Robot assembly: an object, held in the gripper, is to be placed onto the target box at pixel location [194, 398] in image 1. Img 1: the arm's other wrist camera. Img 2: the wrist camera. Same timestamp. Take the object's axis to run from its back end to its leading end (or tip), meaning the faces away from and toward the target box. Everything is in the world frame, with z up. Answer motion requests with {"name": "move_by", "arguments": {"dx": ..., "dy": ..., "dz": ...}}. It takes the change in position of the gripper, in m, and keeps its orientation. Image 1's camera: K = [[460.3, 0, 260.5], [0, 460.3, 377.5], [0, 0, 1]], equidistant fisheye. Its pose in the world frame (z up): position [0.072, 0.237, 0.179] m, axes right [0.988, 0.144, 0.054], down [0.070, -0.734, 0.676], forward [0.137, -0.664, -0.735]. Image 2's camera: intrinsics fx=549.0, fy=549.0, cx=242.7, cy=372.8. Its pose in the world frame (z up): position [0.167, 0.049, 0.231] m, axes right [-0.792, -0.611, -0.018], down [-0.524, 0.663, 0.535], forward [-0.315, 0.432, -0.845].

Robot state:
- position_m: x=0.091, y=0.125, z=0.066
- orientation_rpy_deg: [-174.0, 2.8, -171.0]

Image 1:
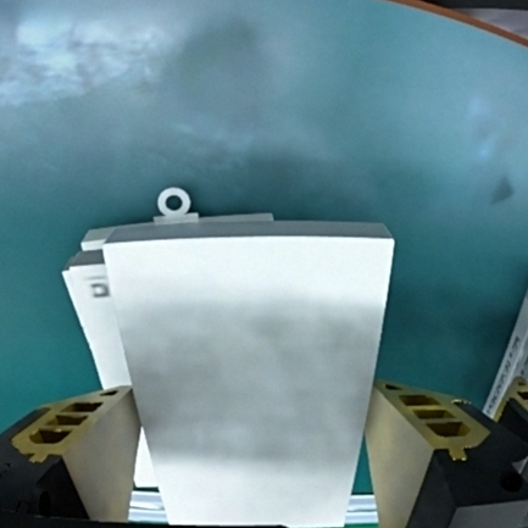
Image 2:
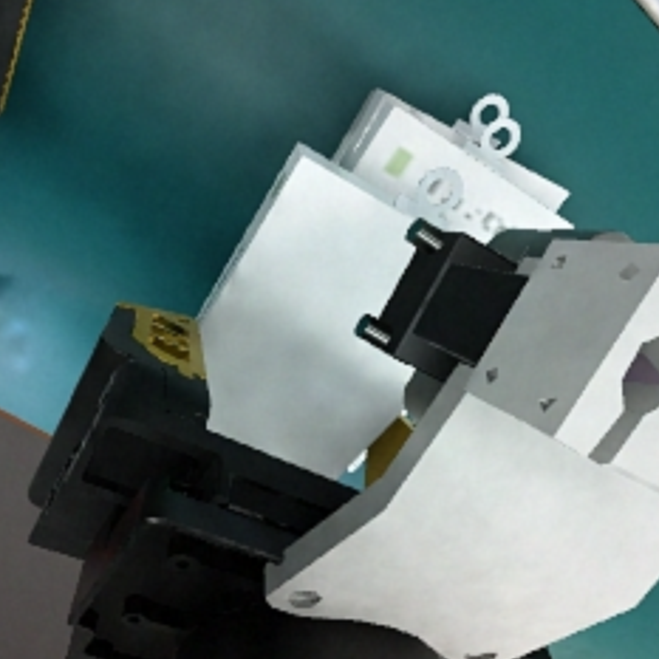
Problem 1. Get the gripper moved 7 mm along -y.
{"name": "move_by", "arguments": {"dx": 0.000, "dy": -0.007, "dz": 0.000}}
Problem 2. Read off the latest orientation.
[-174.0, 2.8, -171.0]
